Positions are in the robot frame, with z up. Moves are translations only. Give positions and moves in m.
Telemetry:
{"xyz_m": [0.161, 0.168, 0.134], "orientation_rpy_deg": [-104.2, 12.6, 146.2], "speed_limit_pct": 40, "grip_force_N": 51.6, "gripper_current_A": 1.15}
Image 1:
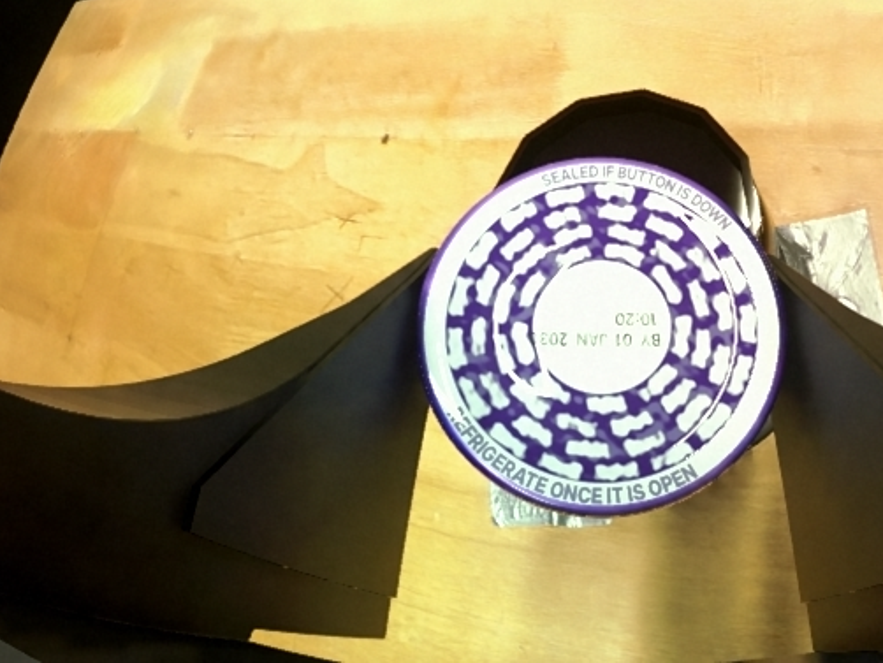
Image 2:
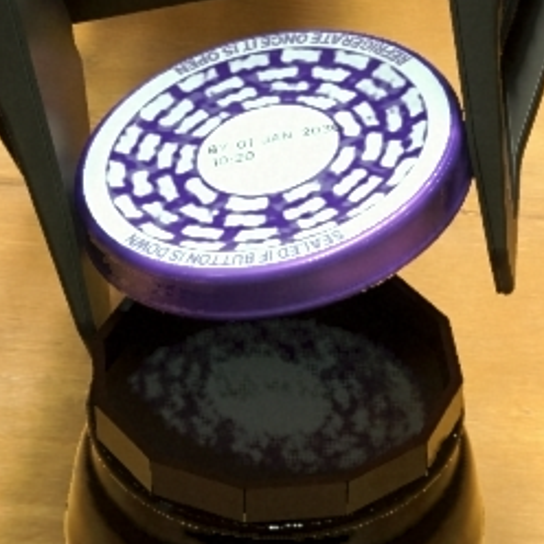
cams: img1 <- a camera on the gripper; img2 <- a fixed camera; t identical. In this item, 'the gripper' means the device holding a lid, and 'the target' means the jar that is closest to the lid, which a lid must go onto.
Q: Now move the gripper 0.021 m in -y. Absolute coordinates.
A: [0.161, 0.147, 0.134]
